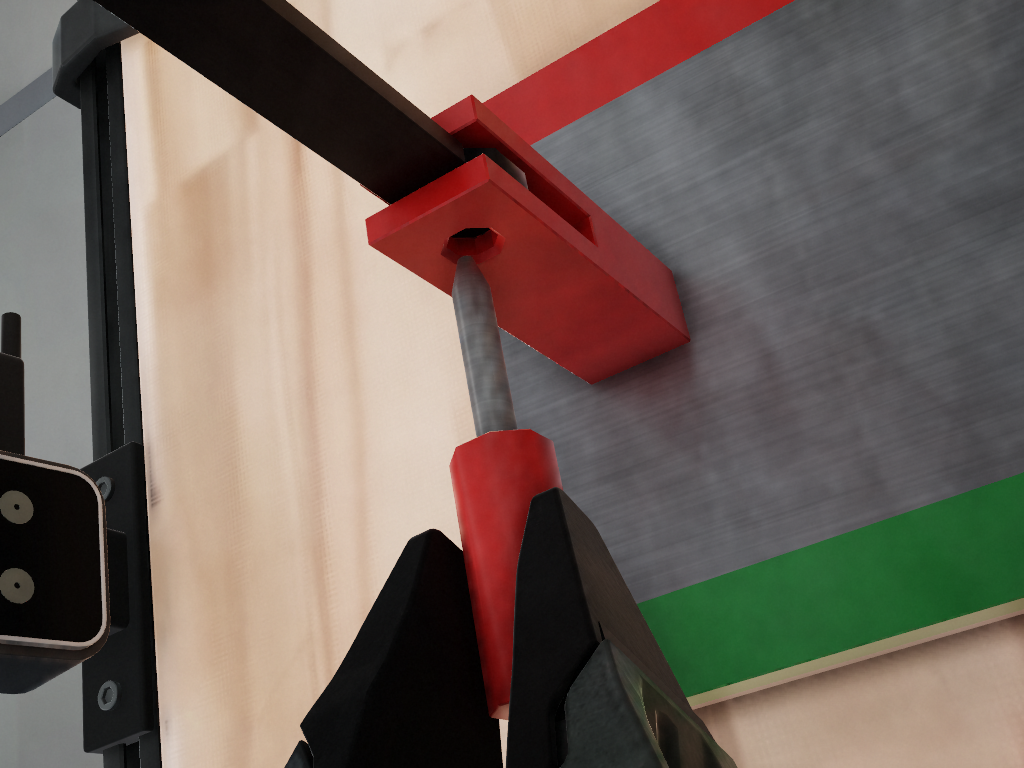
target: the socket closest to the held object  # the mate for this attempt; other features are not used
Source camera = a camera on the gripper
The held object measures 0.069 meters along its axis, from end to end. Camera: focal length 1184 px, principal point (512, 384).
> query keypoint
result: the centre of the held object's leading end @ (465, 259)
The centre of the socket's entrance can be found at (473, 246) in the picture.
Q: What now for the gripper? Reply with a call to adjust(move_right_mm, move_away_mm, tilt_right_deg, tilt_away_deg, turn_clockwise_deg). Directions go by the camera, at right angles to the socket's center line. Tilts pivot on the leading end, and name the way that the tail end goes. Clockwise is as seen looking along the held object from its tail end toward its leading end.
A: adjust(1.6, -2.3, 0, 1, 0)
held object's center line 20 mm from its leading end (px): (485, 371)
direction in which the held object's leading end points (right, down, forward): [-0.17, -0.87, 0.46]
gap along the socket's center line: 0.6 mm
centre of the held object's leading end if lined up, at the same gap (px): (473, 249)
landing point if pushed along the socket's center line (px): (464, 255)
